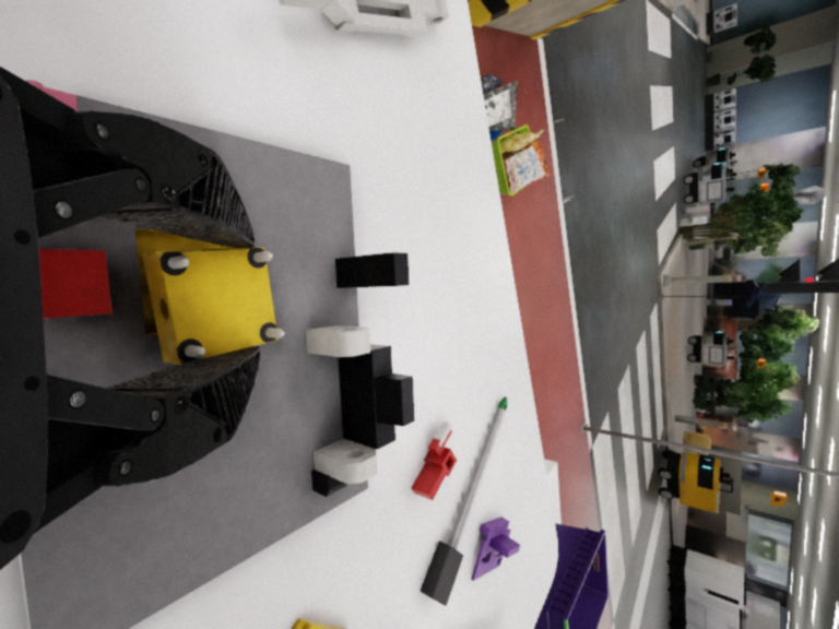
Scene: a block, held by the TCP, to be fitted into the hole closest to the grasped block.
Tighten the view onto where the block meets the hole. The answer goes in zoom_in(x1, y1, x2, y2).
zoom_in(90, 140, 370, 420)
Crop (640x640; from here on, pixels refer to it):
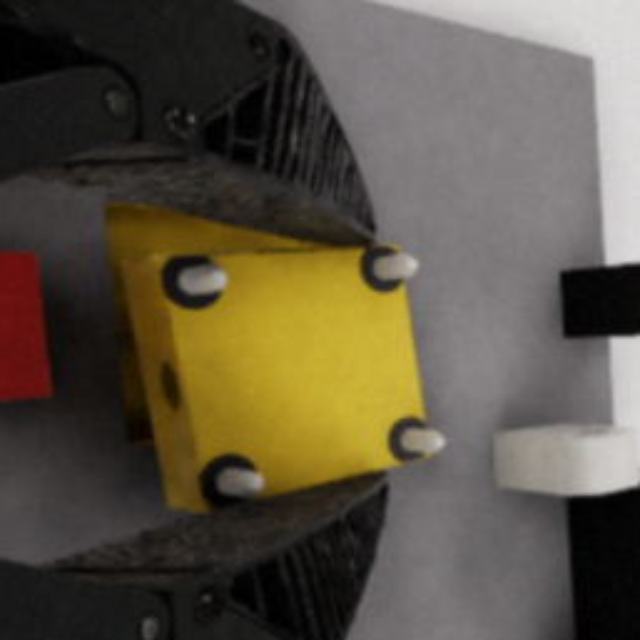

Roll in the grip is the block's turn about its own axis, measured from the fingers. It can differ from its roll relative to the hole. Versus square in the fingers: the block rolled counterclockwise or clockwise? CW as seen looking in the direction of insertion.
counterclockwise

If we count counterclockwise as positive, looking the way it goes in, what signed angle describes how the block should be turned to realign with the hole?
-4°

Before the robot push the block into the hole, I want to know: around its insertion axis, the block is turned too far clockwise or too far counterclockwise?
Too far counterclockwise

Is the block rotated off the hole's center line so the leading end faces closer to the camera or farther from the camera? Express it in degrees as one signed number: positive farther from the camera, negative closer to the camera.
-1

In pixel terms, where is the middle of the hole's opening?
(246, 321)

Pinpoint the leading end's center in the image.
(266, 369)

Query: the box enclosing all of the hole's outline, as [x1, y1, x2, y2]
[101, 198, 363, 449]

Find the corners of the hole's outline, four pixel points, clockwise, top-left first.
(101, 198), (347, 214), (363, 421), (127, 449)

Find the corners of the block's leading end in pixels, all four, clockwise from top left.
(117, 264), (354, 252), (386, 453), (165, 505)

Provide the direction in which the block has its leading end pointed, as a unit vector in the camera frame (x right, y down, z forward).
[-0.78, -0.01, 0.62]

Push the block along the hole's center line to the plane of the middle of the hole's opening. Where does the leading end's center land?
(248, 369)
